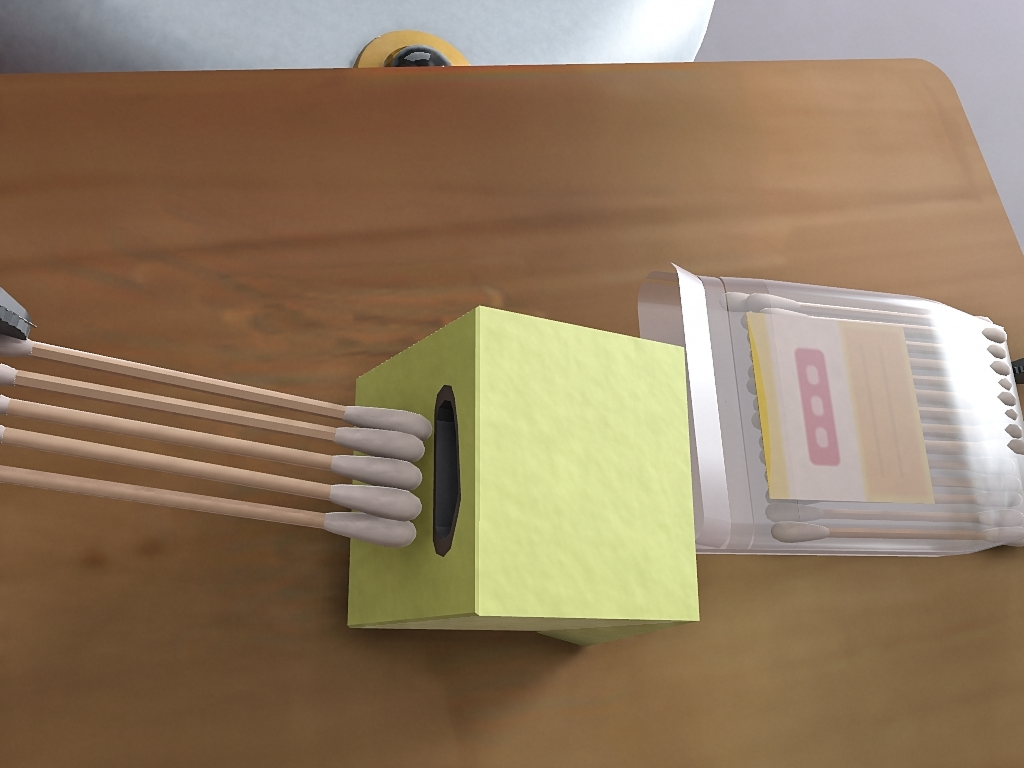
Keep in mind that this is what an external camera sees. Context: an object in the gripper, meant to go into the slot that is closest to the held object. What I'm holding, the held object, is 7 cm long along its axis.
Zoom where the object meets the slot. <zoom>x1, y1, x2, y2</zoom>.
<zoom>0, 148, 620, 768</zoom>
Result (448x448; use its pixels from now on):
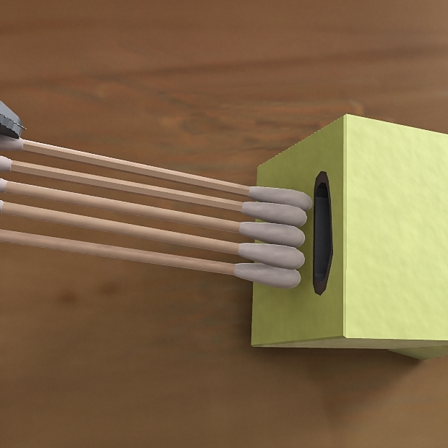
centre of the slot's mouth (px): (323, 230)
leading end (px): (307, 240)
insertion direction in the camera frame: [0.85, 0.14, 0.51]
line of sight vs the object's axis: 75°
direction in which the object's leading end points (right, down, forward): [0.92, 0.20, 0.33]
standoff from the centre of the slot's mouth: 3 mm
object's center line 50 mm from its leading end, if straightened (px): (43, 214)
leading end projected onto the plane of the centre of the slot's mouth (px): (320, 241)
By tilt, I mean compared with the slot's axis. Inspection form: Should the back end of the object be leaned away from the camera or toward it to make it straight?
The back end should be leaned 11° toward the camera.
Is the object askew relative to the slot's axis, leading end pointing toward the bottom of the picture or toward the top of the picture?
down
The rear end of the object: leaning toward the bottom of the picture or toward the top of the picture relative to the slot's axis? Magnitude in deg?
up, 4°
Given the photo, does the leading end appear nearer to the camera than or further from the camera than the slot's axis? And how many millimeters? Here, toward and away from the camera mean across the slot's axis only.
further, 1 mm
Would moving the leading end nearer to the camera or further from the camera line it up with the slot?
nearer
